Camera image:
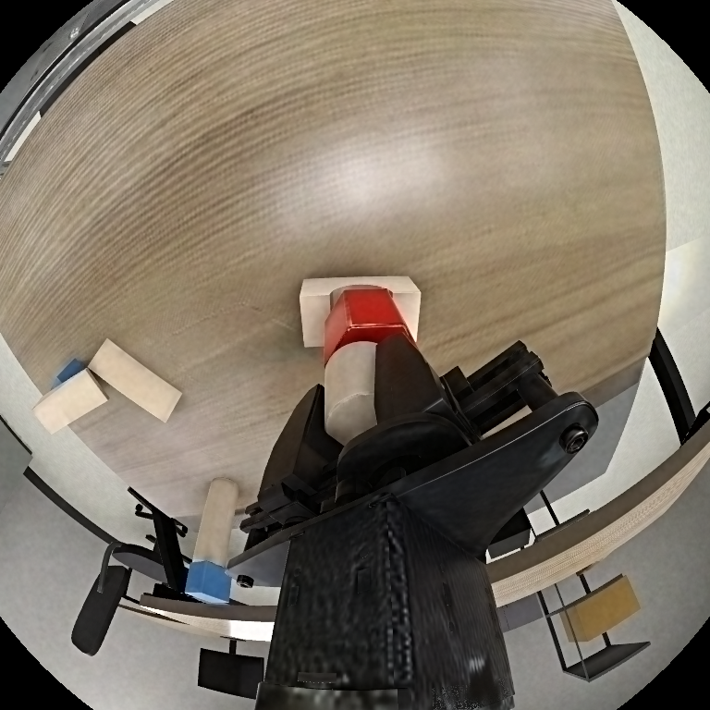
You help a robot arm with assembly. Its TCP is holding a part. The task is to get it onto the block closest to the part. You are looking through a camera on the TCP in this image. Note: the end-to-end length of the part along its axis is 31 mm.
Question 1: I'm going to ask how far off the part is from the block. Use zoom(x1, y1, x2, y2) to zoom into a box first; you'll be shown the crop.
zoom(250, 230, 510, 490)
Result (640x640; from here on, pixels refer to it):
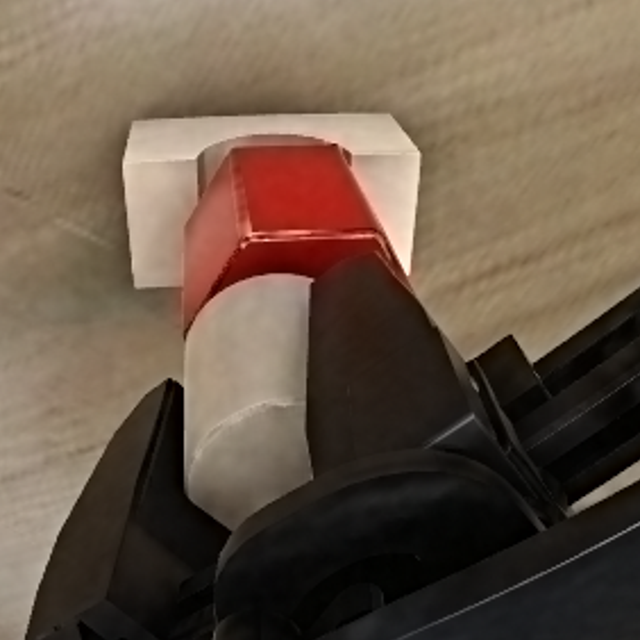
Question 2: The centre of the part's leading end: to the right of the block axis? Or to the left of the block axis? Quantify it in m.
0.0058 m left
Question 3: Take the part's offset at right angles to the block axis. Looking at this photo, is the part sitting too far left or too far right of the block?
It's sitting too far left.
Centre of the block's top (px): (308,335)
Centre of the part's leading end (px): (275,350)
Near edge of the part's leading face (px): (258,273)
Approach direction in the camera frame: [-0.08, -0.53, 0.85]
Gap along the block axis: 0.0029 m
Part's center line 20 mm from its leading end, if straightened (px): (289,432)
